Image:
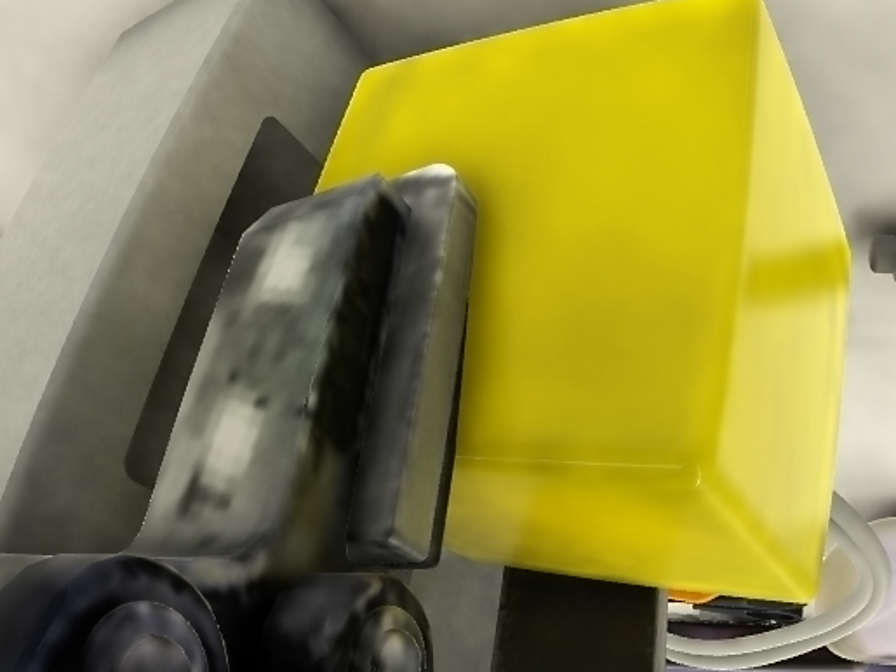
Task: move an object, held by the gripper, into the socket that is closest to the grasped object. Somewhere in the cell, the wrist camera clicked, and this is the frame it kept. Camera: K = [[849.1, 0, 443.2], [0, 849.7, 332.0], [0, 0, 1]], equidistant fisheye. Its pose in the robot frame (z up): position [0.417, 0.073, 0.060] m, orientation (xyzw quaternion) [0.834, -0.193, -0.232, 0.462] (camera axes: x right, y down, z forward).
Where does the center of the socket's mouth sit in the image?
[335, 375]

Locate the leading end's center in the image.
[417, 332]

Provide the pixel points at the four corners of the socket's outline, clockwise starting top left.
[267, 110], [472, 314], [402, 613], [119, 473]

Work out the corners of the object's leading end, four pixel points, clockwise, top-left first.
[358, 65], [543, 266], [470, 561], [216, 437]

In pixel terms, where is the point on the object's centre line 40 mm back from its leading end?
[717, 325]

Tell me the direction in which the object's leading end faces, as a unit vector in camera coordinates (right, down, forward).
[-0.80, 0.02, 0.59]

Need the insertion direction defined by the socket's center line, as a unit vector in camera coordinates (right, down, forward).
[-0.82, 0.11, 0.57]

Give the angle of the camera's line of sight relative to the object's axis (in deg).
52 degrees

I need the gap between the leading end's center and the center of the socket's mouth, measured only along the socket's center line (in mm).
10.3 mm

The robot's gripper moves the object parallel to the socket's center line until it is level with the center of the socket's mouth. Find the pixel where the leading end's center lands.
[357, 340]

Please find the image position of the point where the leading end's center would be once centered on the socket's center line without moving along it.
[396, 369]

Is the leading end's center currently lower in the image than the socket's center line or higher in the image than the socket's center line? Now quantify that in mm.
higher, 4.4 mm

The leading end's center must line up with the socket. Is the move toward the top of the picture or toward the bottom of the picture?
down

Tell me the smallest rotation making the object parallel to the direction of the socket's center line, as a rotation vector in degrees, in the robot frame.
[0, 5, 1]

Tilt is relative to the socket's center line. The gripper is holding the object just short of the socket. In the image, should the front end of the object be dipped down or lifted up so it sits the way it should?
down

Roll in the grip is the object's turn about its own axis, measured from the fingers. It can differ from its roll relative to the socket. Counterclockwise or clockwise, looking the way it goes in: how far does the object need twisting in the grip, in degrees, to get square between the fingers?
clockwise, 5 degrees

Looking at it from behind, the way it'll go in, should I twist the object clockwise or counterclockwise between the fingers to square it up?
clockwise

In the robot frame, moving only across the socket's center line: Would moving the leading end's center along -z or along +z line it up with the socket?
+z

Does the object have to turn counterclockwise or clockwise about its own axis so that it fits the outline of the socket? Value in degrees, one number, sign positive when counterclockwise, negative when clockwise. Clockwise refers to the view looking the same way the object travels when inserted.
-4

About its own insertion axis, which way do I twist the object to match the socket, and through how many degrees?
Clockwise, through 4 degrees.

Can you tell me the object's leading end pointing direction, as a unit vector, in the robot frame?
[-1.00, 0.02, -0.09]

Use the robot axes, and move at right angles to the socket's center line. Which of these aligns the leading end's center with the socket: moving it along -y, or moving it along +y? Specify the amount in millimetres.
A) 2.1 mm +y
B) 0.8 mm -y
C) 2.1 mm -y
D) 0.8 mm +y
A

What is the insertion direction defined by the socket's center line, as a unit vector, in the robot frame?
[-1.00, 0.00, 0.00]

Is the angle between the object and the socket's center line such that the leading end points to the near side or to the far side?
far side

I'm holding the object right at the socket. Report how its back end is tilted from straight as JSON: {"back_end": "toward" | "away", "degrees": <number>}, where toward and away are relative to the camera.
{"back_end": "toward", "degrees": 2}

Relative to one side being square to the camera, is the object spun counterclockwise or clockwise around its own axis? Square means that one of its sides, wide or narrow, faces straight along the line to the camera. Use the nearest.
clockwise

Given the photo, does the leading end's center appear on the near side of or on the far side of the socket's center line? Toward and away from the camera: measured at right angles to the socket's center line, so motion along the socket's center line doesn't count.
far side

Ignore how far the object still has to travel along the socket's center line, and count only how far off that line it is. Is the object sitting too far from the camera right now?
Yes
